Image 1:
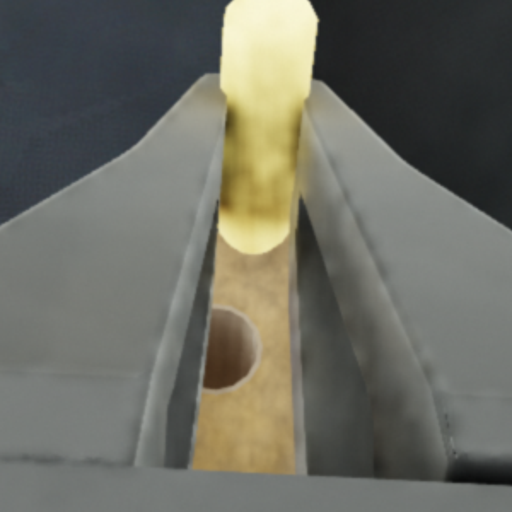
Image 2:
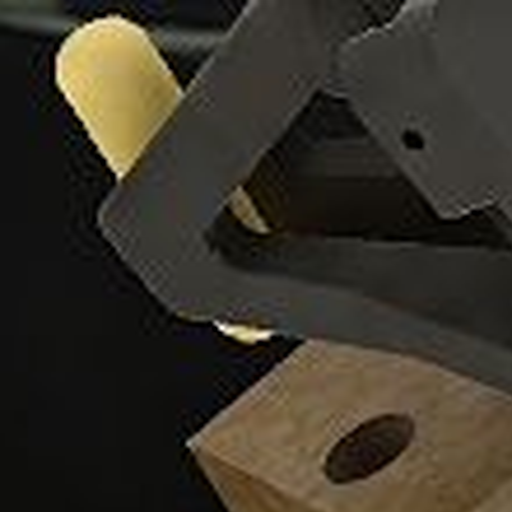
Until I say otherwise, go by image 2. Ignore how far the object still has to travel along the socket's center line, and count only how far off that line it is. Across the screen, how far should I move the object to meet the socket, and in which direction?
2 mm to the right
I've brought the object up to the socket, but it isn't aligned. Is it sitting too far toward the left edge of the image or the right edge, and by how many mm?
The left edge, 2 mm
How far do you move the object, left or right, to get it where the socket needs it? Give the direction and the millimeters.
2 mm right
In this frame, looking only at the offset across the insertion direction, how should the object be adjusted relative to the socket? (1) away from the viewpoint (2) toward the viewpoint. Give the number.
2
